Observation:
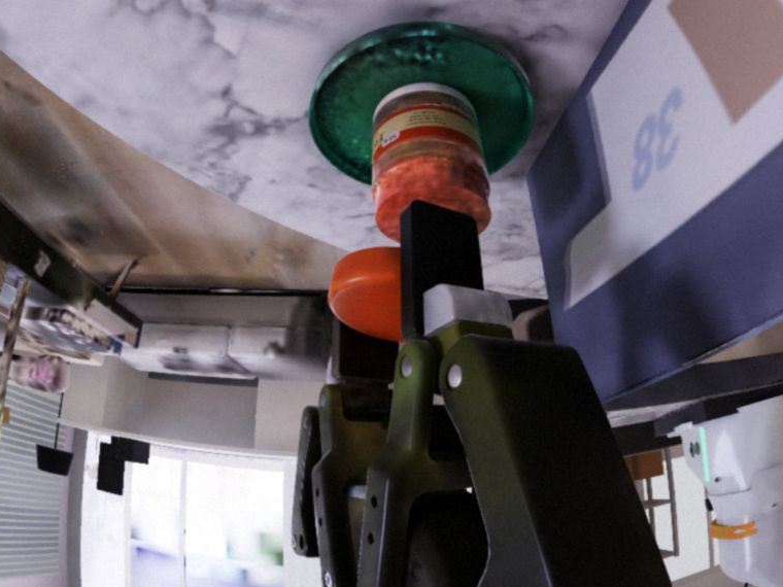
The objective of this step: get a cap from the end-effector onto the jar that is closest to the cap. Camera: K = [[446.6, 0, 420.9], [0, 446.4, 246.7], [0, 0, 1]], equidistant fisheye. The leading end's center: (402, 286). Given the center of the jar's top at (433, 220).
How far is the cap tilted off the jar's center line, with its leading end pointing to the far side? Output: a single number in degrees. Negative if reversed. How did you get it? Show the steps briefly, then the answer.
If it were straight, the cap would be seen about 66° from end-on
It's seen about 61° from end-on
Its tail end leans 66 - 61 = 5° to the near side, so its leading end points to the far side
Final answer: 5

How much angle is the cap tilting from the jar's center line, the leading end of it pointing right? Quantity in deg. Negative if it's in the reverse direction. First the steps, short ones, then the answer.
Leading end at (402, 286)
10 mm back along its center line: (398, 315)
If it were straight, that would be at (402, 316)
The difference has a component of 4.4 px left
At about 3.38 px/mm, that's 4.4 / 3.38 = 1.3 mm
Its tail end leans asin(1.3 / 10) = 7° that way, so its leading end points right
Final answer: 7

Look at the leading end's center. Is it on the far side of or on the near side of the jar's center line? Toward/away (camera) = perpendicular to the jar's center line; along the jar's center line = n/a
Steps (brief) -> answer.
Leading end at (402, 286), jar at (433, 220)
Gap along the axis ≈ 25.8 mm
Pushed straight on, it lands at (401, 215)
Its miss has a component of 5.5 px to the near side
Scale that way ≈ 1.62 px/mm
Offset = 5.5 / 1.62 = 3.4 mm
Final answer: near side
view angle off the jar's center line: 57°
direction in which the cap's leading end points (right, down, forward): [0.10, -0.82, 0.56]
